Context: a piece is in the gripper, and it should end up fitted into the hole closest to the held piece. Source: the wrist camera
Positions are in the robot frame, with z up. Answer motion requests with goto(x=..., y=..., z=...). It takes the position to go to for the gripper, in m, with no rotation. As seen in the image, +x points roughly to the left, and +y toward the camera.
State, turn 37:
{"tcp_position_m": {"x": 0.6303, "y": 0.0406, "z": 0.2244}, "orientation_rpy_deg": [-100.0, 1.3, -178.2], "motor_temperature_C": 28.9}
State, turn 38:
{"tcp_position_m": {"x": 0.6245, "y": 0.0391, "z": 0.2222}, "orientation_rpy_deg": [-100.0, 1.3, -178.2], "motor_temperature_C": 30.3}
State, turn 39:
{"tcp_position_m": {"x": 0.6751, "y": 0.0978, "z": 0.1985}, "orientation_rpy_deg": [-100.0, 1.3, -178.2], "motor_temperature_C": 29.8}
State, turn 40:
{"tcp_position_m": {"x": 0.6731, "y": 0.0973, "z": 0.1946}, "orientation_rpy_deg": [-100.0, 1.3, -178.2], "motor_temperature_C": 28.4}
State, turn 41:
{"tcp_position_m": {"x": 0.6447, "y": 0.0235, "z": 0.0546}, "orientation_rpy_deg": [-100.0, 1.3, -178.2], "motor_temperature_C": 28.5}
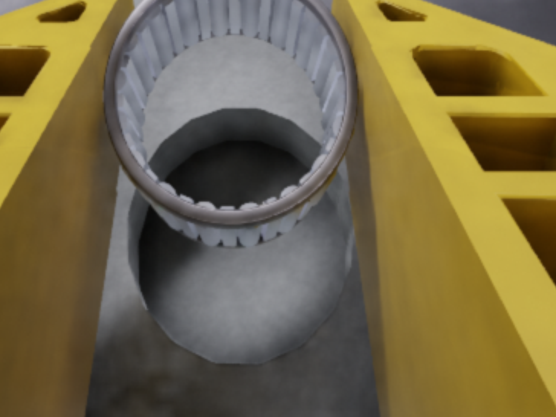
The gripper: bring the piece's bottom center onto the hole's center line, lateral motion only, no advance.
goto(x=0.6439, y=0.0310, z=0.0546)
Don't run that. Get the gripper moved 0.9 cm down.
goto(x=0.6447, y=0.0235, z=0.0456)
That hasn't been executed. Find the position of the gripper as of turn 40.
{"x": 0.6731, "y": 0.0973, "z": 0.1946}
